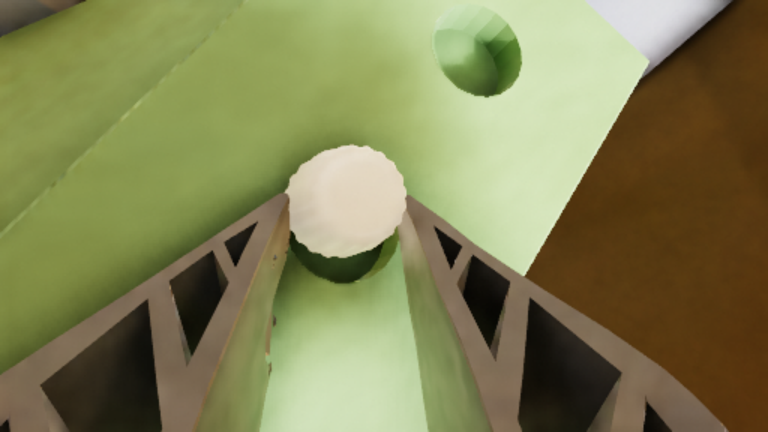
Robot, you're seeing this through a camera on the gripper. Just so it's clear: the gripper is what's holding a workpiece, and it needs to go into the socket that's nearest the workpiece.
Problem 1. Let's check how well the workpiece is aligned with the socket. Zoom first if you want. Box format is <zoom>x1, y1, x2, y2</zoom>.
<zoom>200, 60, 470, 330</zoom>
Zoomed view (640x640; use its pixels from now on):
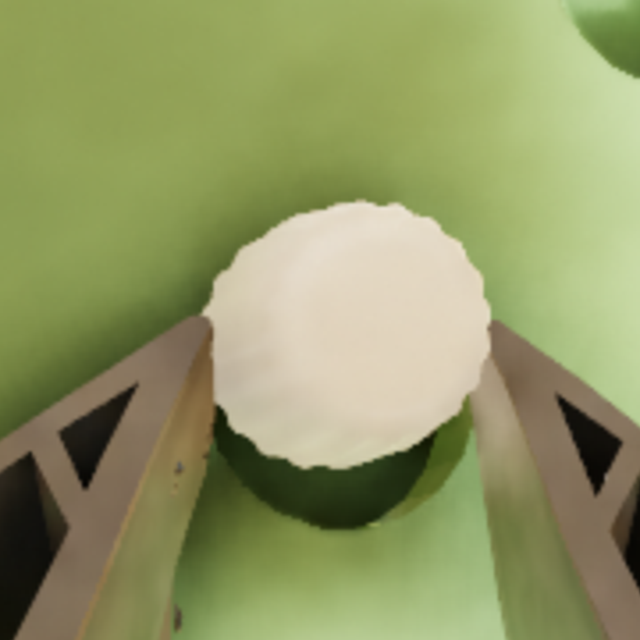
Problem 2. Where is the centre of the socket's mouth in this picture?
(344, 389)
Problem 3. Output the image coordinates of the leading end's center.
(325, 344)
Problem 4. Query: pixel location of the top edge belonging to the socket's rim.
(346, 254)
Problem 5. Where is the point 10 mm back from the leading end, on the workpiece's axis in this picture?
(366, 327)
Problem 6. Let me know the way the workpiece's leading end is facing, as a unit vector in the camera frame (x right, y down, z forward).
[-0.31, 0.07, 0.95]
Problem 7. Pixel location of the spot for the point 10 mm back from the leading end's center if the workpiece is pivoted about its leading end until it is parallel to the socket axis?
(365, 306)
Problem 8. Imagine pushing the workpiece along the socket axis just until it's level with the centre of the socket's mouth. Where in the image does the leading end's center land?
(321, 348)
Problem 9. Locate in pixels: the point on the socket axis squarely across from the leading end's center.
(349, 386)
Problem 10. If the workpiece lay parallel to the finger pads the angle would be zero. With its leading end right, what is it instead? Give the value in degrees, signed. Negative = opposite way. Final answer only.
-14
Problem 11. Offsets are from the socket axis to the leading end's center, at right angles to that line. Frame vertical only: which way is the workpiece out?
Toward the top
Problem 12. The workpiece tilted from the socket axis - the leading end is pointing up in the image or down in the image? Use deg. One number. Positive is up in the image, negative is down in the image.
6
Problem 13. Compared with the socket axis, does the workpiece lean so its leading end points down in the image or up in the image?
up
